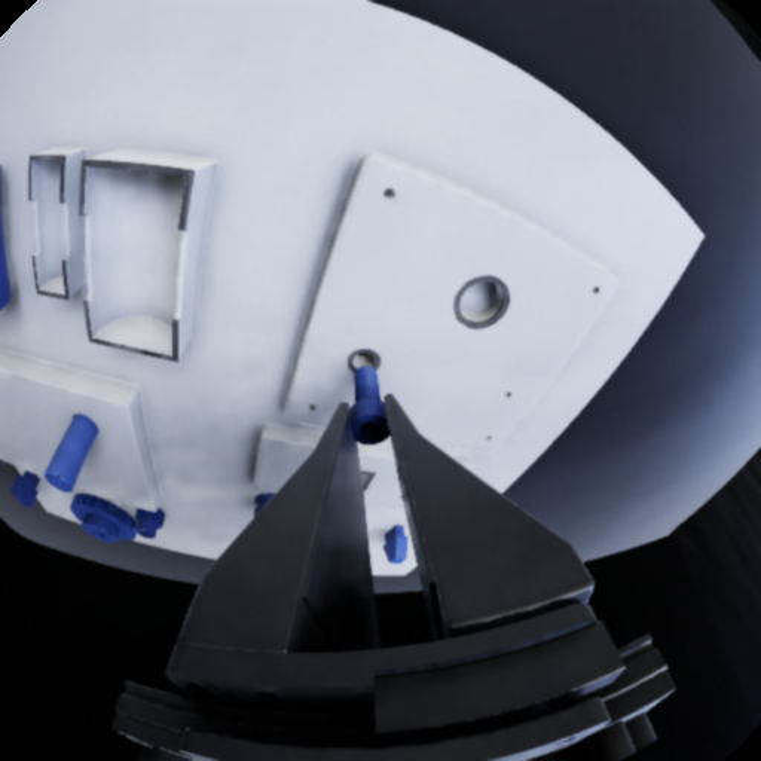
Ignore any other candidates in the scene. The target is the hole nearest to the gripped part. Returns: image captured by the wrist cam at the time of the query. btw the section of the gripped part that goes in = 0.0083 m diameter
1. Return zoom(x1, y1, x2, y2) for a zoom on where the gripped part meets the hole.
zoom(280, 310, 430, 460)
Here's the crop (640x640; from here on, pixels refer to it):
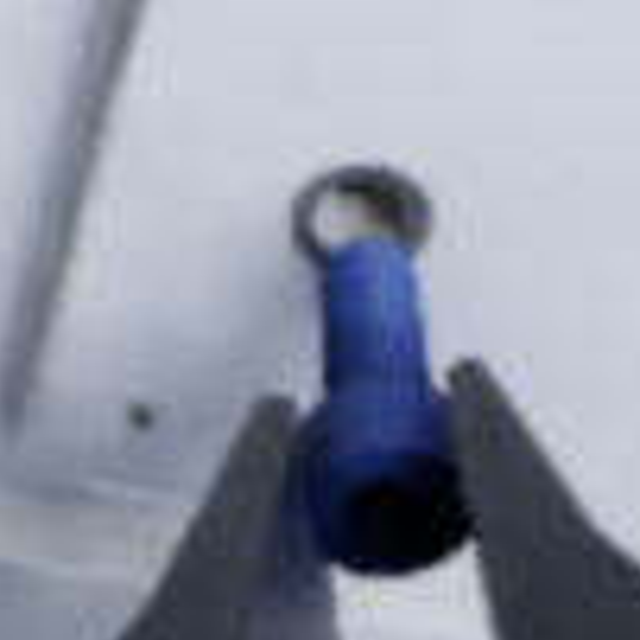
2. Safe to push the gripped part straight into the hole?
No. Tilt the gripped part's rear end 4 deg away from the viewer, pivoting on its leading end. Then slide it straight in.
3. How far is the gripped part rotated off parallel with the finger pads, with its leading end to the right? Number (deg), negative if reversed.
0
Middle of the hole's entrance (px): [361, 222]
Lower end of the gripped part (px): [368, 278]
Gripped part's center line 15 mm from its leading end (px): [378, 395]
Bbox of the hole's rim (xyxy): [312, 182, 411, 261]
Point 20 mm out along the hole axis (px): [378, 380]
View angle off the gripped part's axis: 36 deg
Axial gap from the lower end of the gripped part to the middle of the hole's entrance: 8 mm
